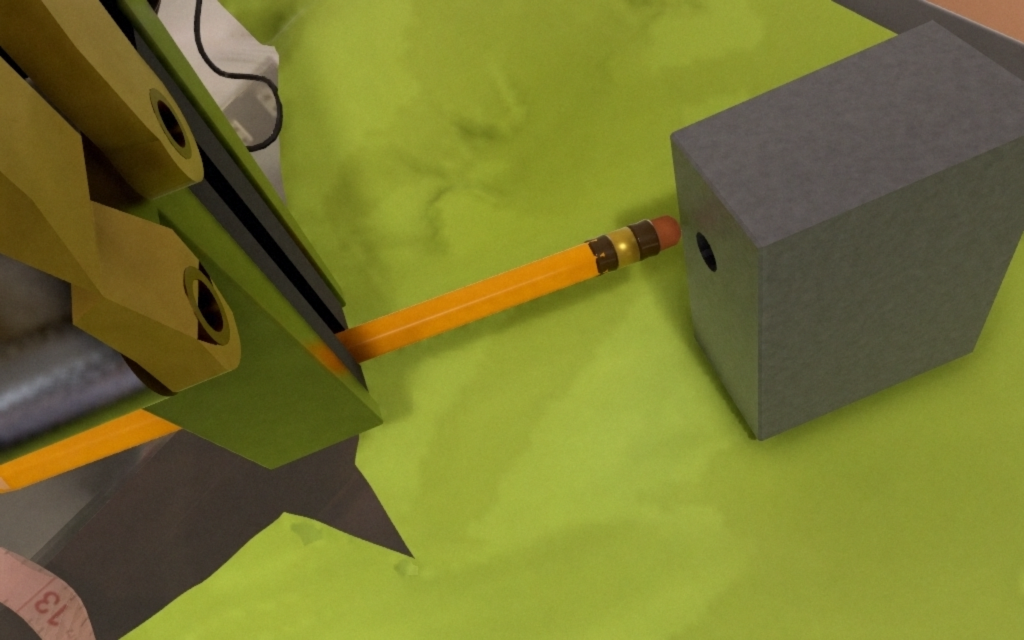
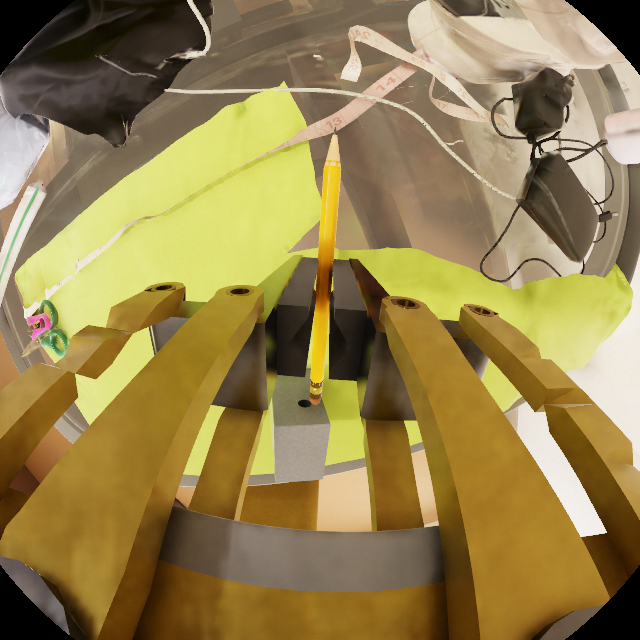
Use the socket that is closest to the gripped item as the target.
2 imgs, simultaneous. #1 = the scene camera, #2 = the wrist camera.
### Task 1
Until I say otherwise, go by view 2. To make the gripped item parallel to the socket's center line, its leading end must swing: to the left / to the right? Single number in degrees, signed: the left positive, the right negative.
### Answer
0.8
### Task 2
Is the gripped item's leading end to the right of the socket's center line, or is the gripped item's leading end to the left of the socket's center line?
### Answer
right
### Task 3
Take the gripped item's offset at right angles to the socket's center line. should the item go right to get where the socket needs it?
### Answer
no
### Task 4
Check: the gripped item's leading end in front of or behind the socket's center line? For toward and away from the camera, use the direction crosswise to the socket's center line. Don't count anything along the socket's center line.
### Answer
in front
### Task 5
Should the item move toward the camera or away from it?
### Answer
away
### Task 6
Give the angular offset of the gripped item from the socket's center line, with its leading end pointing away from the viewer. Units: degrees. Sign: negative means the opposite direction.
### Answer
7.5
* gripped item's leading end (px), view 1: [677, 227]
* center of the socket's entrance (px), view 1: [706, 252]
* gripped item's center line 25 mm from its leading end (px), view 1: [556, 271]
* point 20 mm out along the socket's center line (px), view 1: [609, 293]
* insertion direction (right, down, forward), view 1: [0.92, -0.39, -0.02]
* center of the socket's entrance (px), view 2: [304, 403]
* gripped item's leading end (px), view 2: [315, 402]
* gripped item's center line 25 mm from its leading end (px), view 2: [317, 369]
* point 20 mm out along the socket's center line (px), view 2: [306, 375]
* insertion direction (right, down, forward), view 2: [-0.08, 0.94, 0.32]
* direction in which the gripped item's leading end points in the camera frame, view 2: [-0.06, 0.90, 0.44]
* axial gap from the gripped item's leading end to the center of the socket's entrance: 0.0030 m
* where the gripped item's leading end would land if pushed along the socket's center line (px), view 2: [314, 406]
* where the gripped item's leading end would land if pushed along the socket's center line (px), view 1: [691, 221]
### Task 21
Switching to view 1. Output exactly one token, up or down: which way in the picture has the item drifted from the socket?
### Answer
up
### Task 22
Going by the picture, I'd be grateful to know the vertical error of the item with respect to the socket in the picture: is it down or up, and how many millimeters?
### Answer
Up, 6.5 mm
